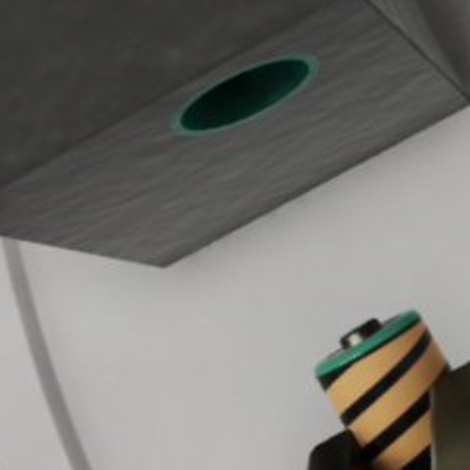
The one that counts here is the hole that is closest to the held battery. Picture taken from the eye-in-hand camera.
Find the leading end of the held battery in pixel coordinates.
[357, 328]
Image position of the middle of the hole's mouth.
[245, 95]
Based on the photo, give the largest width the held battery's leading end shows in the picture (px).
115 px
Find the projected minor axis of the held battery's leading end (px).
7 px
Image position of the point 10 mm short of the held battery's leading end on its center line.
[401, 402]
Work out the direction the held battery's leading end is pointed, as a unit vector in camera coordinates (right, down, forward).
[-0.51, -0.86, 0.08]
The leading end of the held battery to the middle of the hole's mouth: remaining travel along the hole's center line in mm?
33.0 mm
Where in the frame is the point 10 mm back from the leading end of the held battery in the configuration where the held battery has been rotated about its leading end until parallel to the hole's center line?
[394, 407]
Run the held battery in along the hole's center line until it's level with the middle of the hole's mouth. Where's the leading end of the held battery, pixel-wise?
[242, 83]
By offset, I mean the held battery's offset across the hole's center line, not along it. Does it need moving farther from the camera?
Yes.
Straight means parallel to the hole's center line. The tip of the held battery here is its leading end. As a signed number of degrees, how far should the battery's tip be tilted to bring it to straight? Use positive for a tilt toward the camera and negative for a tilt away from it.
-11.7°
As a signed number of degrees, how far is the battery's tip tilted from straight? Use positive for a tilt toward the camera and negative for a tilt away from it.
+11.7°
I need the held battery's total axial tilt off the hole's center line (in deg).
13.0 degrees
